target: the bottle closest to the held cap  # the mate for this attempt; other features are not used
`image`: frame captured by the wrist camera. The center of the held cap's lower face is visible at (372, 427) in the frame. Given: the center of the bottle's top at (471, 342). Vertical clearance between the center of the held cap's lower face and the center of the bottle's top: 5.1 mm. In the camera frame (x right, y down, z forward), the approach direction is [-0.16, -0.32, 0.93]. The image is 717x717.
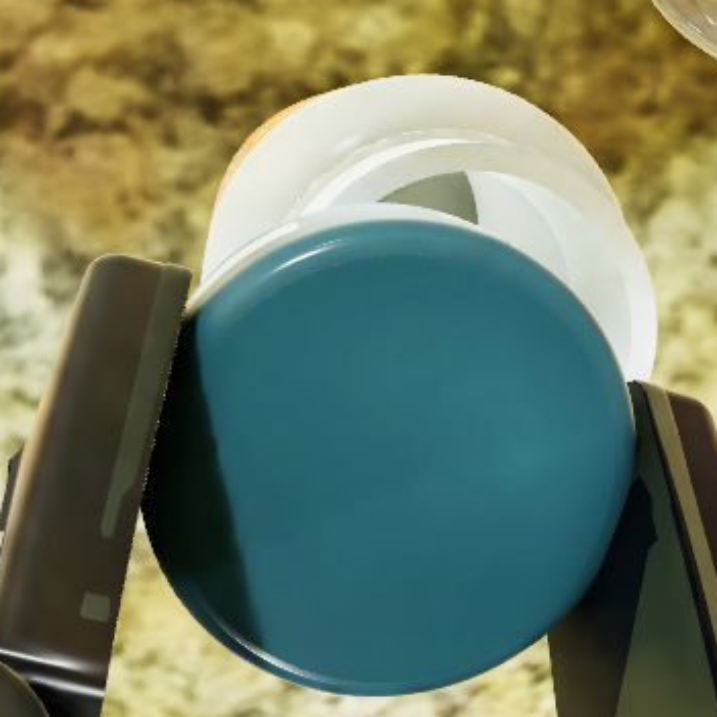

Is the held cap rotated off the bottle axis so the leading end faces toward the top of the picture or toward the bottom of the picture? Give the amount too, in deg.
Up, 1°
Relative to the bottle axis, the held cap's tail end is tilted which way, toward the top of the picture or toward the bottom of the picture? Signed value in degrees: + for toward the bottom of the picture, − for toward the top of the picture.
1
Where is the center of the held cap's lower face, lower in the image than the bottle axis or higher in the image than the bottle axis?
Lower
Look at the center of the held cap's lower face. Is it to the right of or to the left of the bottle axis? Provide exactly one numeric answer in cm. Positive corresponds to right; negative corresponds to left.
-0.98
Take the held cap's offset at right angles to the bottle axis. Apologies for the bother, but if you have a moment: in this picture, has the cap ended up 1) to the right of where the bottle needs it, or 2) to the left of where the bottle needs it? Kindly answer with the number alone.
2
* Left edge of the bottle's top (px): (269, 349)
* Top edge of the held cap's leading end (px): (371, 202)
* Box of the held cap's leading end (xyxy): [148, 202, 587, 626]
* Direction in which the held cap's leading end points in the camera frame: [-0.16, -0.33, 0.93]
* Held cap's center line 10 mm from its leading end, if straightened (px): (389, 464)
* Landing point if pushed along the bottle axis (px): (365, 411)
